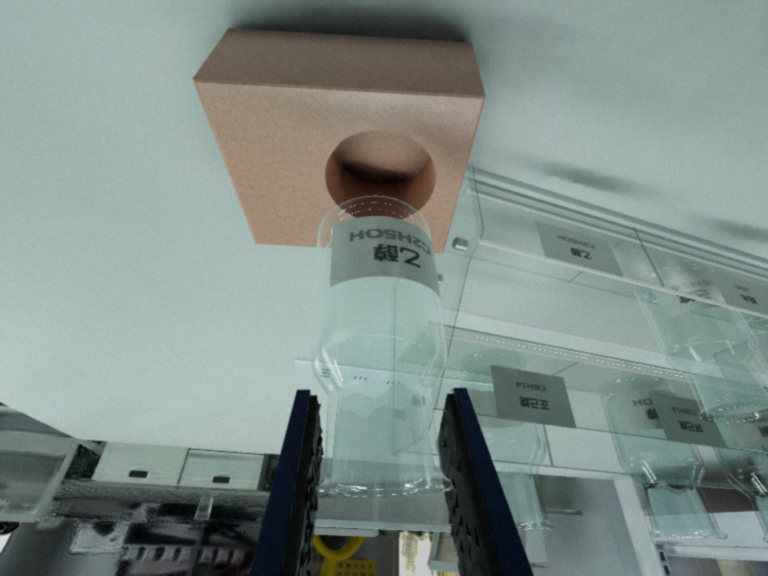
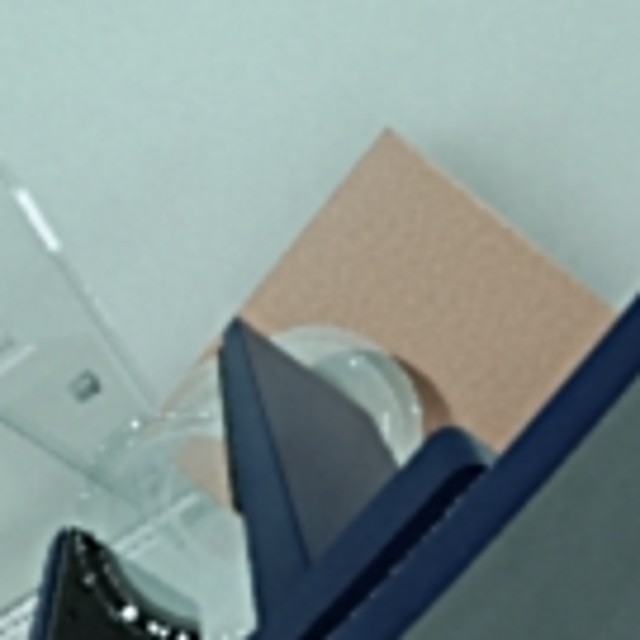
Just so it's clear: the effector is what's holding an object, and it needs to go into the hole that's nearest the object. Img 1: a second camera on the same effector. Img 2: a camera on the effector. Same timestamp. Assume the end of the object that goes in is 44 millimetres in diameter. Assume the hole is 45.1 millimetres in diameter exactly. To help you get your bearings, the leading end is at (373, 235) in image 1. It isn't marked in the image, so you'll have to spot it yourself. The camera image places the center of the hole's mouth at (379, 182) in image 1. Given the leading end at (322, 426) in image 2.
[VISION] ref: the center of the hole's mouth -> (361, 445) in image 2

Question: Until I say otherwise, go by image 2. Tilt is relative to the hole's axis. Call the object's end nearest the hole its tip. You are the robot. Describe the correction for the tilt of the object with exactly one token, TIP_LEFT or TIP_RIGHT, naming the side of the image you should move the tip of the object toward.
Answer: TIP_LEFT

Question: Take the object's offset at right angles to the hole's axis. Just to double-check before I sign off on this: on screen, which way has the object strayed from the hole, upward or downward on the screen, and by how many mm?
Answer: Upward, 7.2 mm

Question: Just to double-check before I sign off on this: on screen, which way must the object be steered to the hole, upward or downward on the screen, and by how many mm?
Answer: Downward, 7.2 mm

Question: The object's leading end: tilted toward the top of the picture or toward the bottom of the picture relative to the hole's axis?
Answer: Up

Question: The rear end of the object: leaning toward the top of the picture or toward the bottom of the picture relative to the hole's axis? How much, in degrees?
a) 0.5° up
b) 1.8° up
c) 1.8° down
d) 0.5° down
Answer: c
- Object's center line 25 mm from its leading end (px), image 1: (375, 288)
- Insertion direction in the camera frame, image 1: [0.03, -0.82, 0.57]
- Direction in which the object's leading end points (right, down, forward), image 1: [-0.04, -0.84, 0.53]
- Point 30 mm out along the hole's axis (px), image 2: (349, 468)
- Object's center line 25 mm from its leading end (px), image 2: (296, 448)
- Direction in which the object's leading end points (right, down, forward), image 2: [0.23, 0.00, 0.97]
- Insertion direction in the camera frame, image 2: [0.14, 0.04, 0.99]
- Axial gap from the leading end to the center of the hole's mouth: 20.4 mm
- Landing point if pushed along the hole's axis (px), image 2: (333, 414)
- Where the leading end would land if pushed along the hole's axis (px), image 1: (376, 200)

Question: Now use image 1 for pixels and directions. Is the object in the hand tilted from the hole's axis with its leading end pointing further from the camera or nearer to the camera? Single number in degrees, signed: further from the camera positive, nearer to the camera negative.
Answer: -2.5

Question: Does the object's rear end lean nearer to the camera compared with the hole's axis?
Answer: No

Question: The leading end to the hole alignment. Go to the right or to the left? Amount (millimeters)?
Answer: 1.1 mm right

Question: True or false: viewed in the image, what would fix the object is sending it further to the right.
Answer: True
